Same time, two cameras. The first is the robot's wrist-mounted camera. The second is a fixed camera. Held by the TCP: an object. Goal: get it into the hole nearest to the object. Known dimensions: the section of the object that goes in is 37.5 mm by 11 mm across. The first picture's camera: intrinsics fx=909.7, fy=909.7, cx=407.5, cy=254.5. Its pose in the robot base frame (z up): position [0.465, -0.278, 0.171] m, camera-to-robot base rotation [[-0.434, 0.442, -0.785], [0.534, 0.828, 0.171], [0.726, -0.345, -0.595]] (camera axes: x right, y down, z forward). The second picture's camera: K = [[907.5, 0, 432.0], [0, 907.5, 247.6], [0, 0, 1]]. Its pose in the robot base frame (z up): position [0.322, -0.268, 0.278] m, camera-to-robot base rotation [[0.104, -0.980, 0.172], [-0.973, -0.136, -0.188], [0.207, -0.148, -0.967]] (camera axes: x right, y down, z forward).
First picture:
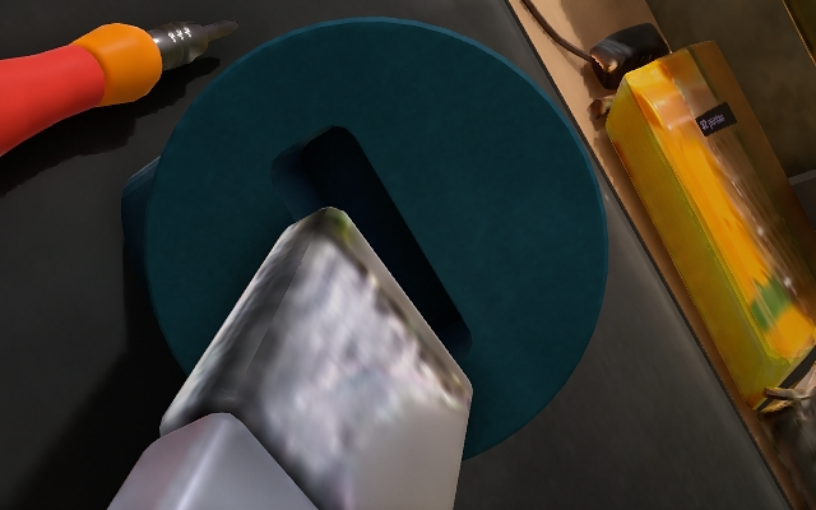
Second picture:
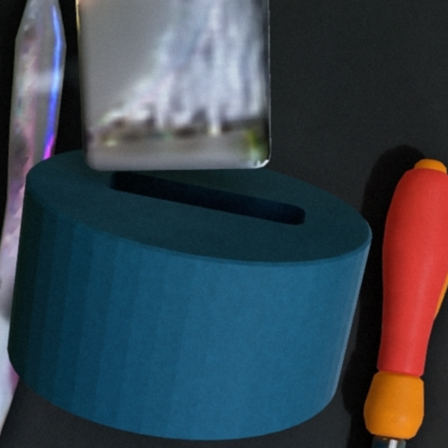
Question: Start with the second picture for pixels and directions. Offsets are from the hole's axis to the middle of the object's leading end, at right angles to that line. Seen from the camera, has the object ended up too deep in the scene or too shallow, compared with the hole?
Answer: Too deep
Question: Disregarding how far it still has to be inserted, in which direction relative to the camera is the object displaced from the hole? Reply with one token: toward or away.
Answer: away
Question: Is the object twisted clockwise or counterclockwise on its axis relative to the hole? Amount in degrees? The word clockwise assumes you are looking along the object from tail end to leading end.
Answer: counterclockwise, 1°
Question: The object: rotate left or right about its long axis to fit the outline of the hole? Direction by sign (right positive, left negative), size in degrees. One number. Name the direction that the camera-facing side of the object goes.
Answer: -1
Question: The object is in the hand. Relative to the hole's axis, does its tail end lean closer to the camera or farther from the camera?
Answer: farther
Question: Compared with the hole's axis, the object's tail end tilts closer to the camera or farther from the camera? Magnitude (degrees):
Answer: farther, 16°
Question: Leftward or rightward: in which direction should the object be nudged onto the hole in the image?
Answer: Rightward
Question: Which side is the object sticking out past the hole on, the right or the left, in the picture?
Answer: left
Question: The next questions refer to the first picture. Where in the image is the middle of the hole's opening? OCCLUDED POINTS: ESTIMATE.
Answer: (372, 258)
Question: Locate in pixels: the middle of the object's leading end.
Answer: (385, 308)
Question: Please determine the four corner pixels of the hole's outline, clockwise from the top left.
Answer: (260, 164), (341, 115), (481, 349), (400, 393)
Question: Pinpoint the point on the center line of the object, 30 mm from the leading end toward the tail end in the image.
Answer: (336, 443)
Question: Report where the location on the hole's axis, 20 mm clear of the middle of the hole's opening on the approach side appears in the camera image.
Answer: (356, 287)
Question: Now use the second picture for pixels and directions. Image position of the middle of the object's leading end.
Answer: (179, 170)
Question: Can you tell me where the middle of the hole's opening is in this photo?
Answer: (208, 197)
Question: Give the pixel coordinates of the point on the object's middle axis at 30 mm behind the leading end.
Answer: (174, 23)
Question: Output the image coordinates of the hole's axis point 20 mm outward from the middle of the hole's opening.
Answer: (224, 104)
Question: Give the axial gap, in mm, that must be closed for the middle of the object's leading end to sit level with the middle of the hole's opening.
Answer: 4.2 mm
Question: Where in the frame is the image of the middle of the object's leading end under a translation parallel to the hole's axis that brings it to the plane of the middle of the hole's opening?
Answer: (176, 189)
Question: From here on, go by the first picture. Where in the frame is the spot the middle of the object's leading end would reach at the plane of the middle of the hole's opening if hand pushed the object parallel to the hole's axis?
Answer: (387, 301)
